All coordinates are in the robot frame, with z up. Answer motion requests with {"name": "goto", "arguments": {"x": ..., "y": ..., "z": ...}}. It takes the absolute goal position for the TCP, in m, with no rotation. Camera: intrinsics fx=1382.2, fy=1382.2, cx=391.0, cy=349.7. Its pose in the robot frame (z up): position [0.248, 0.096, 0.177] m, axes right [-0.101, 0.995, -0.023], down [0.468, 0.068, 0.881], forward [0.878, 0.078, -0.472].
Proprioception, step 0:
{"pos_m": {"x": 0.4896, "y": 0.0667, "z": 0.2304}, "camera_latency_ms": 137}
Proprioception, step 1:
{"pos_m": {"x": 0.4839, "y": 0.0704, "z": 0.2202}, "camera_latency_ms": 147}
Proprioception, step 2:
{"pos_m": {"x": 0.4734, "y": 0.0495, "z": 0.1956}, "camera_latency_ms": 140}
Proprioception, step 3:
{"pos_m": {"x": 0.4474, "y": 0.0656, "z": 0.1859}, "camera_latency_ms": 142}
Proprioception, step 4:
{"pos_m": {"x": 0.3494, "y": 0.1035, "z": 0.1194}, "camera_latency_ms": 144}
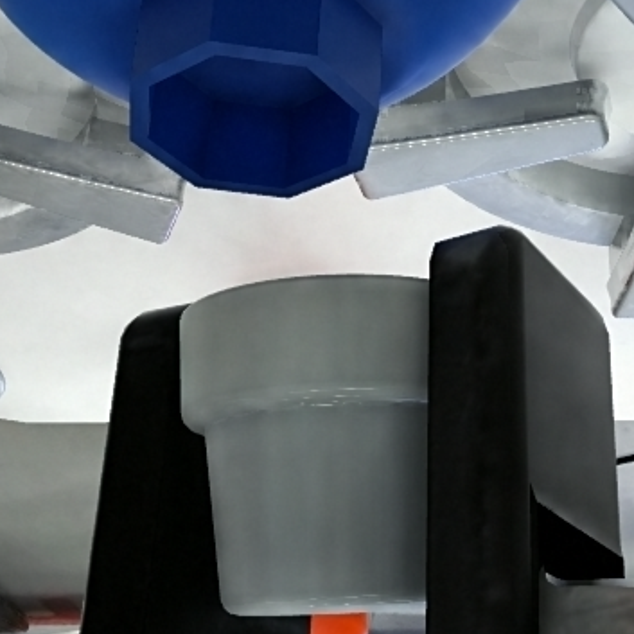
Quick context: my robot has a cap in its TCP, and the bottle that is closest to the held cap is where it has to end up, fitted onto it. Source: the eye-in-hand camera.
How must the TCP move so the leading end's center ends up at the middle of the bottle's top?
{"name": "goto", "arguments": {"x": 0.3382, "y": 0.0960, "z": 0.1101}}

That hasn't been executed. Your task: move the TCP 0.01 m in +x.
{"name": "goto", "arguments": {"x": 0.3594, "y": 0.1035, "z": 0.1194}}

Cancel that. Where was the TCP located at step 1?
{"x": 0.4839, "y": 0.0704, "z": 0.2202}
